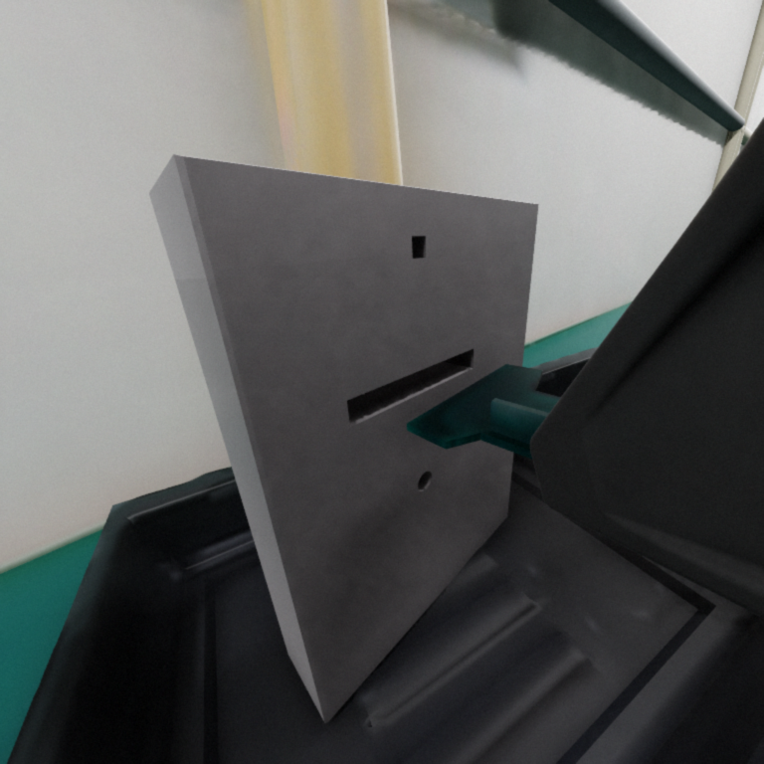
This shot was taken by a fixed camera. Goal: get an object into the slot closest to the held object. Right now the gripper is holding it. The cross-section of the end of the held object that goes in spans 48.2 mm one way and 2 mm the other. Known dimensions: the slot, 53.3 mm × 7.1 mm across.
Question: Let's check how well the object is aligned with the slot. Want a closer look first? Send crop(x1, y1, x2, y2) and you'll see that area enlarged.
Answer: crop(320, 240, 600, 520)
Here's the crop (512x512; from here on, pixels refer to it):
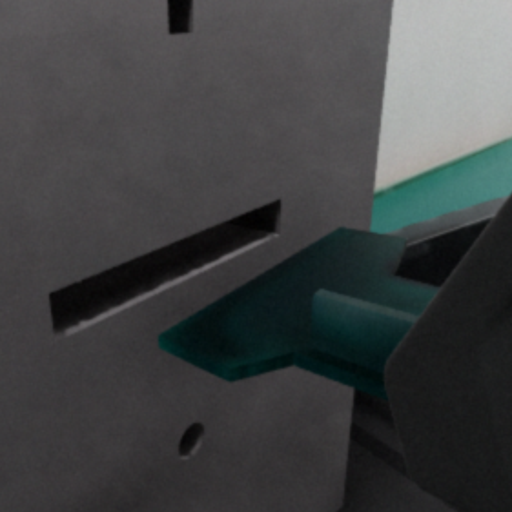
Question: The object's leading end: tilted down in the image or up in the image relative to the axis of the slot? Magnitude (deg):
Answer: Up, 1 deg
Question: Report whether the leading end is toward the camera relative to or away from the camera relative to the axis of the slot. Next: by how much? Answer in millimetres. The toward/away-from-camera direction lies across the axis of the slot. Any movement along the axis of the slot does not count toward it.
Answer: Away, 8 mm
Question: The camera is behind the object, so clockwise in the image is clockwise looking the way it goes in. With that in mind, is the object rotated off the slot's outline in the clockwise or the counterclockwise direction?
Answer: It's rotated off in the counterclockwise direction.
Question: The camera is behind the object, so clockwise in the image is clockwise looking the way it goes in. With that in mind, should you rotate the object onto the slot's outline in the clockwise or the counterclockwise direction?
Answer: Rotate it in the clockwise direction.
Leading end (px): [259, 277]
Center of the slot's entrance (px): [187, 258]
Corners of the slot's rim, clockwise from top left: [48, 293], [281, 198], [279, 234], [54, 342]
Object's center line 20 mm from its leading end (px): [388, 316]
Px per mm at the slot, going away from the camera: 3.9
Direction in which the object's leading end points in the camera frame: [-0.68, -0.24, 0.69]
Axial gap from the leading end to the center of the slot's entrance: 8 mm
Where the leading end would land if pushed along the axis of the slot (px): [216, 265]
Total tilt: 1 deg
